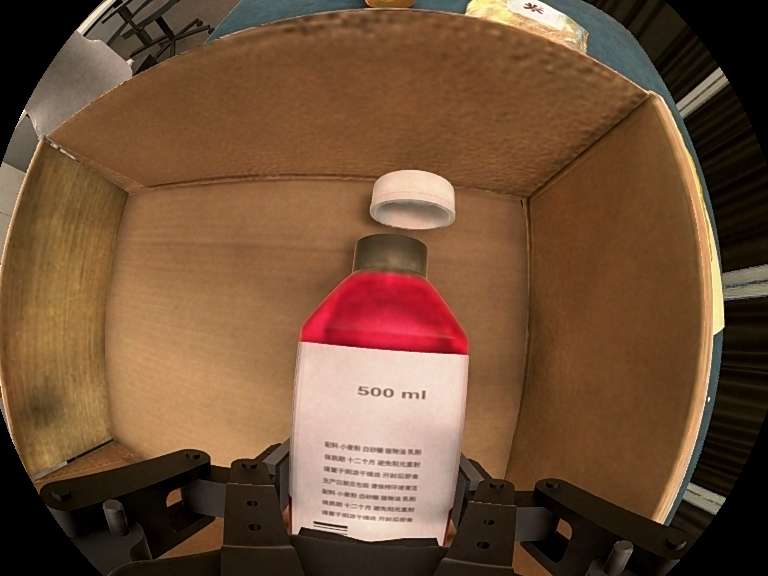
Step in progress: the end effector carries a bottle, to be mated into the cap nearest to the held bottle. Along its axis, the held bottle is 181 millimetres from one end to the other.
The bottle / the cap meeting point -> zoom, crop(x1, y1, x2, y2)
crop(180, 160, 550, 530)
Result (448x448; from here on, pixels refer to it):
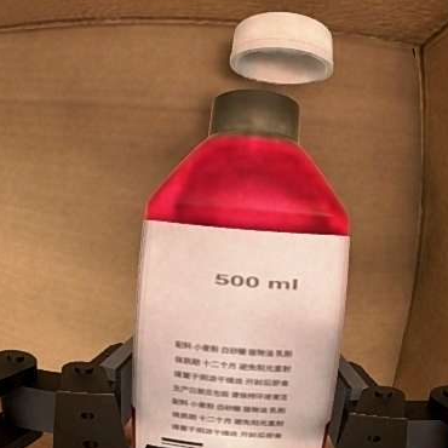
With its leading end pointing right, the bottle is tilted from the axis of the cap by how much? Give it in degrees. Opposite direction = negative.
-1
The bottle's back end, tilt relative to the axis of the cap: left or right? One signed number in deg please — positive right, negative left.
1
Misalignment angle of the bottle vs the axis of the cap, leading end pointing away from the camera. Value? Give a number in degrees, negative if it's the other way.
10
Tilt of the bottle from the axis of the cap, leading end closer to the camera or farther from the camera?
farther
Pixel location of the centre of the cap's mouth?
[281, 68]
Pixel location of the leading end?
[256, 109]
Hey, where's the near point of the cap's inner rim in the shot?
[284, 50]
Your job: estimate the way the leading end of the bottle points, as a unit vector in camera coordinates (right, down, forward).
[0.08, -0.96, 0.27]
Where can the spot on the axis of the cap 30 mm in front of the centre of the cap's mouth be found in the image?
[276, 141]
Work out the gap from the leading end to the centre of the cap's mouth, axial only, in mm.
17
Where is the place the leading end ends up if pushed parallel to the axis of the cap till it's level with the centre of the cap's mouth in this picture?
[259, 68]
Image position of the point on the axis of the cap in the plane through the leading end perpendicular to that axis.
[278, 110]
